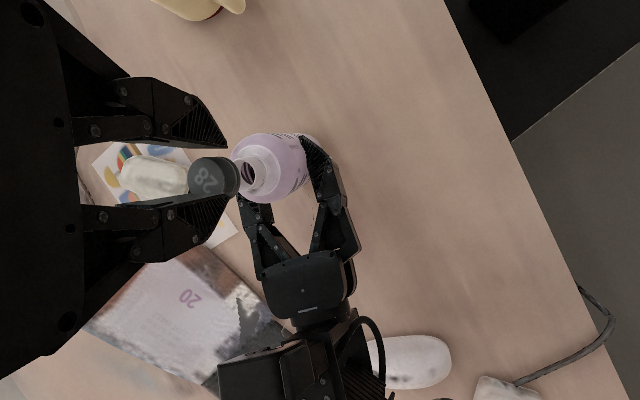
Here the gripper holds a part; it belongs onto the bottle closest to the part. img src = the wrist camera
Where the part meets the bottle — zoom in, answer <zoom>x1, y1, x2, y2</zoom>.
<zoom>180, 130, 280, 230</zoom>
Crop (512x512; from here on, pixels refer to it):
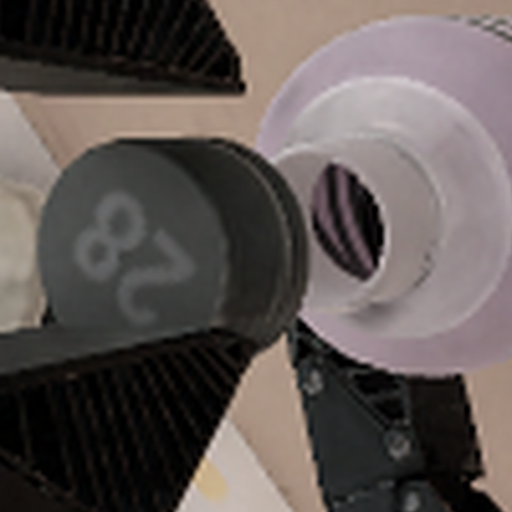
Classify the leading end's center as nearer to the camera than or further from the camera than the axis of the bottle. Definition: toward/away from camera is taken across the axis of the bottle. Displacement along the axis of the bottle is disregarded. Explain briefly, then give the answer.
Leading end at [214, 251], bottle at [316, 231]
Gap along the axis ≈ 20.5 mm
Pushed straight on, it lands at [288, 231]
Its miss has a component of 26.6 px further from the camera
Scale that way ≈ 6.12 px/mm
Offset = 26.6 / 6.12 = 4.3 mm
Final answer: further
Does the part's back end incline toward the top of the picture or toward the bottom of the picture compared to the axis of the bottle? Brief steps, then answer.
Leading end at [214, 251]
10 mm back along its center line: [165, 255]
If it were straight, that would be at [172, 263]
The difference has a component of 9.6 px toward the top of the picture
At about 7.92 px/mm, that's 9.6 / 7.92 = 1.2 mm
Its back end leans asin(1.2 / 10) = 7° that way, so its leading end points toward the bottom of the picture
Final answer: up
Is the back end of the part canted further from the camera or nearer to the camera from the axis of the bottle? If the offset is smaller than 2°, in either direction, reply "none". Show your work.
Leading end at [214, 251]
10 mm back along its center line: [165, 255]
If it were straight, that would be at [172, 263]
The difference has a component of 4.5 px further from the camera
At about 6.86 px/mm, that's 4.5 / 6.86 = 0.7 mm
Its back end leans asin(0.7 / 10) = 4° that way, so its leading end points nearer to the camera
Final answer: further
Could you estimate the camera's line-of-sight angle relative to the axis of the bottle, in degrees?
28
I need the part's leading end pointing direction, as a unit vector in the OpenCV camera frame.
[0.30, -0.11, 0.95]
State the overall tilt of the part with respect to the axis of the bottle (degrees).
8
